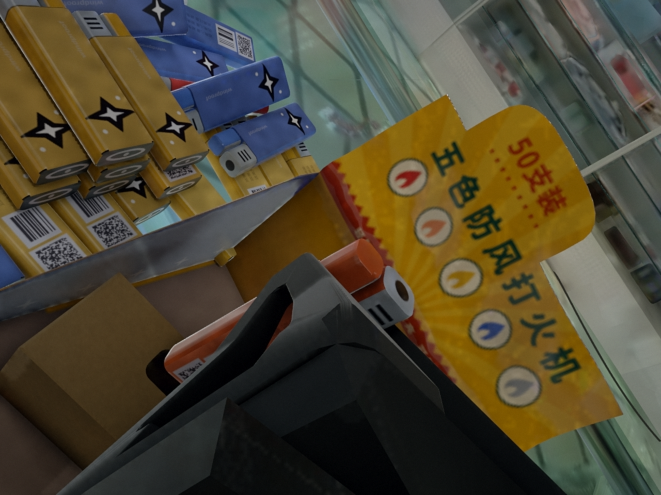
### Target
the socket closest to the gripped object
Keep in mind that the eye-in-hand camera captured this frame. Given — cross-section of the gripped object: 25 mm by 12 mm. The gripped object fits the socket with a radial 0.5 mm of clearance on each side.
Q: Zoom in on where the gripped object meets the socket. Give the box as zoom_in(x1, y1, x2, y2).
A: zoom_in(70, 165, 400, 495)
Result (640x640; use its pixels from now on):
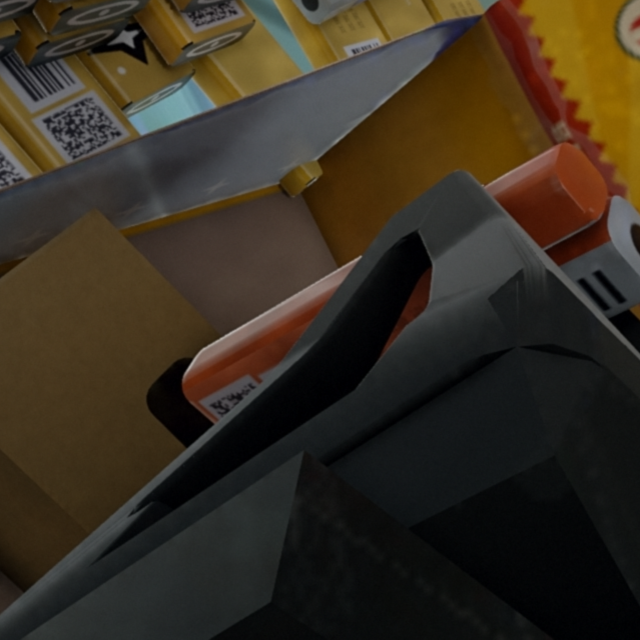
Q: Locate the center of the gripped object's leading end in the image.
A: (240, 410)
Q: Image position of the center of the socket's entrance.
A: (215, 425)
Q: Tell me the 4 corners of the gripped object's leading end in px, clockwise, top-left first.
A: (204, 340), (302, 428), (277, 480), (172, 390)
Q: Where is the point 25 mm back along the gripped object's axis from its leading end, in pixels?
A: (336, 360)
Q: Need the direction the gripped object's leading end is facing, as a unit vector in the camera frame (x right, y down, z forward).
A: [-0.76, 0.45, 0.48]
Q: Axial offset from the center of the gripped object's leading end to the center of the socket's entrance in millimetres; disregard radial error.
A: 4 mm
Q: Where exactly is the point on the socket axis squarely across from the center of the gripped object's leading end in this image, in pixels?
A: (226, 418)
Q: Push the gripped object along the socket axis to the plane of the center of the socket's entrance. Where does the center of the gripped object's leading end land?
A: (229, 417)
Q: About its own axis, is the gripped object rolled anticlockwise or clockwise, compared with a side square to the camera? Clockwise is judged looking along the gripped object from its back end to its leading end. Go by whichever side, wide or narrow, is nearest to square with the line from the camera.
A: anticlockwise
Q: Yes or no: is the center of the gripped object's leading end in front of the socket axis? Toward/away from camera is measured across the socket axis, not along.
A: no
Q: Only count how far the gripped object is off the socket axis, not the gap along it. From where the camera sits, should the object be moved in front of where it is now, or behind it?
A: in front
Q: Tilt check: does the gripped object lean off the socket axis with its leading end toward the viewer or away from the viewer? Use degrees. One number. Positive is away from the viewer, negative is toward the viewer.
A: -12
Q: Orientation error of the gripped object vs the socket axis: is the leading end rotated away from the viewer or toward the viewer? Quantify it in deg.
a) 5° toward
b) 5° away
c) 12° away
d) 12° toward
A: d
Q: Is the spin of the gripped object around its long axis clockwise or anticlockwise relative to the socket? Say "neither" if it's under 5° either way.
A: anticlockwise
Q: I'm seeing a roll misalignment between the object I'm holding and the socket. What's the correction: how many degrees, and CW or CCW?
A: 8° CW
